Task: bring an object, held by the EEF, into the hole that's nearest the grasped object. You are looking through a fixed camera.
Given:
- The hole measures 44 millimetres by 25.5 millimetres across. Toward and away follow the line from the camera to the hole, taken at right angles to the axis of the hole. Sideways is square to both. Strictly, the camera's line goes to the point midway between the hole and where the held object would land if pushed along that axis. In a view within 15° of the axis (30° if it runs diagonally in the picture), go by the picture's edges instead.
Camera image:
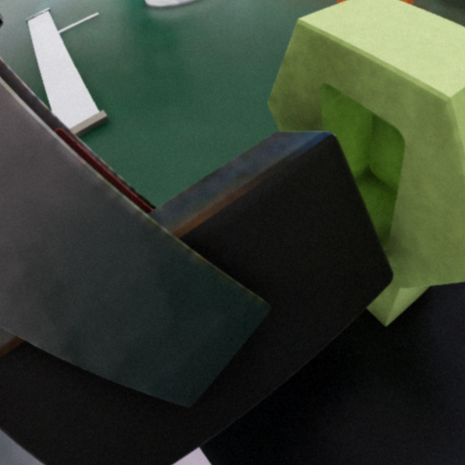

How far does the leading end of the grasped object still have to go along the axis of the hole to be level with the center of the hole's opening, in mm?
7.0 mm

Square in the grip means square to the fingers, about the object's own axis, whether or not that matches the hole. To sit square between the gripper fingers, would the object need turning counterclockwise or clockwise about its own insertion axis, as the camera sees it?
Clockwise

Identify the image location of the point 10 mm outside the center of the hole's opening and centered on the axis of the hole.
[326, 196]

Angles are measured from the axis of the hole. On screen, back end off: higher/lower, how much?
Lower, 4°

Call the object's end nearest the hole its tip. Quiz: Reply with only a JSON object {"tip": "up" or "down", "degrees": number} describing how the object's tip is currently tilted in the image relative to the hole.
{"tip": "up", "degrees": 4}

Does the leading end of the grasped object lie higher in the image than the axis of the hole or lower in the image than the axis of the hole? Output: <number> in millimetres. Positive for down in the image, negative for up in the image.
3.2

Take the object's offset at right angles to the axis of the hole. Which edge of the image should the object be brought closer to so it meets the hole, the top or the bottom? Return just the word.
top

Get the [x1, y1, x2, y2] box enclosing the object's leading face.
[279, 127, 399, 277]

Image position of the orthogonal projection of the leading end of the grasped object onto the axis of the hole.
[335, 190]

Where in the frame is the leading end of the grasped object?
[339, 203]

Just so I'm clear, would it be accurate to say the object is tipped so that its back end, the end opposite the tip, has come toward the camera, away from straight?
Yes

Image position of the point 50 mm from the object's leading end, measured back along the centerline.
[167, 335]

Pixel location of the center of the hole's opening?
[357, 175]

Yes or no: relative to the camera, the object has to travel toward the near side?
Yes

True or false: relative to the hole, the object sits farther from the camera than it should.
True

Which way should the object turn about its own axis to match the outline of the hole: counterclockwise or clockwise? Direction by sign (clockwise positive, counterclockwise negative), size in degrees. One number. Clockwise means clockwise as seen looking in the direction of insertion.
31

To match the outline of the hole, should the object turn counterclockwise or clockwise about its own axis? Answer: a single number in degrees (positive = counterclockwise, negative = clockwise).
-31

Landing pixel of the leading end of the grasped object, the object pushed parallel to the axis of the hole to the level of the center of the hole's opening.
[360, 188]
